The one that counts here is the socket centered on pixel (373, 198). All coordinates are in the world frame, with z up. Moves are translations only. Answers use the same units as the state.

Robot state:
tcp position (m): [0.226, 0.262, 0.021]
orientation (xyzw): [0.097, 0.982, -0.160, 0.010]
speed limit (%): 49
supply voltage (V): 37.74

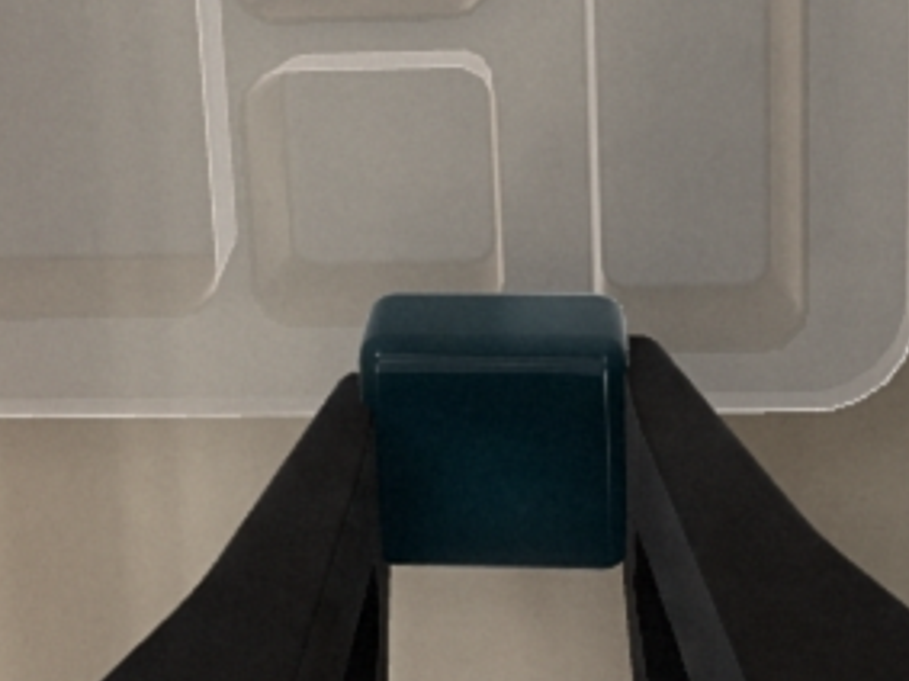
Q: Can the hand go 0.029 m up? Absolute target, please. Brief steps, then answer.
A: Now at [0.226, 0.262, 0.021]
Move by [0.000, 0.000, 0.029]
x: 0.226 + 0.000 = 0.226
y: 0.262 + 0.000 = 0.262
z: 0.021 + 0.029 = 0.050
Answer: [0.226, 0.262, 0.050]

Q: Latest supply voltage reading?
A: 37.74 V
